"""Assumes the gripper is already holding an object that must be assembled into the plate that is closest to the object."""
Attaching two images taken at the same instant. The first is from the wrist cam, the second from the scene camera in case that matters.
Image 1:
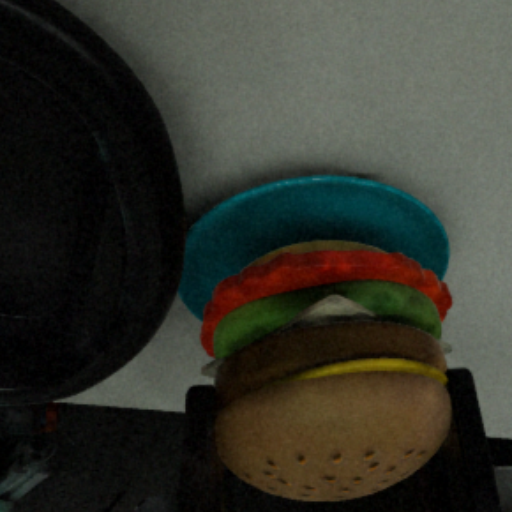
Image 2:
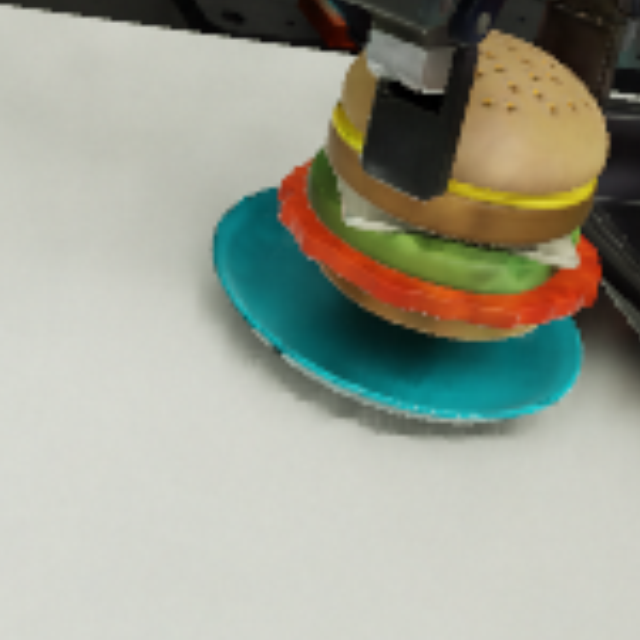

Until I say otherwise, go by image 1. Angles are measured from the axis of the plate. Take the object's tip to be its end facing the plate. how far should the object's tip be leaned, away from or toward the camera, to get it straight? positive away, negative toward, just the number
+5°

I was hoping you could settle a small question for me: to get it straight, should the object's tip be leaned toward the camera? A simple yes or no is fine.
No

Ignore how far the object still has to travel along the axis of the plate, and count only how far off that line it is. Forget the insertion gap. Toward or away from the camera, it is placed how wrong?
Too much toward the camera

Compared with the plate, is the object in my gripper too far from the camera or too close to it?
It's too close to the camera.

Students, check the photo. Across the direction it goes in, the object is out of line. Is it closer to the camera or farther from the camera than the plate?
Closer
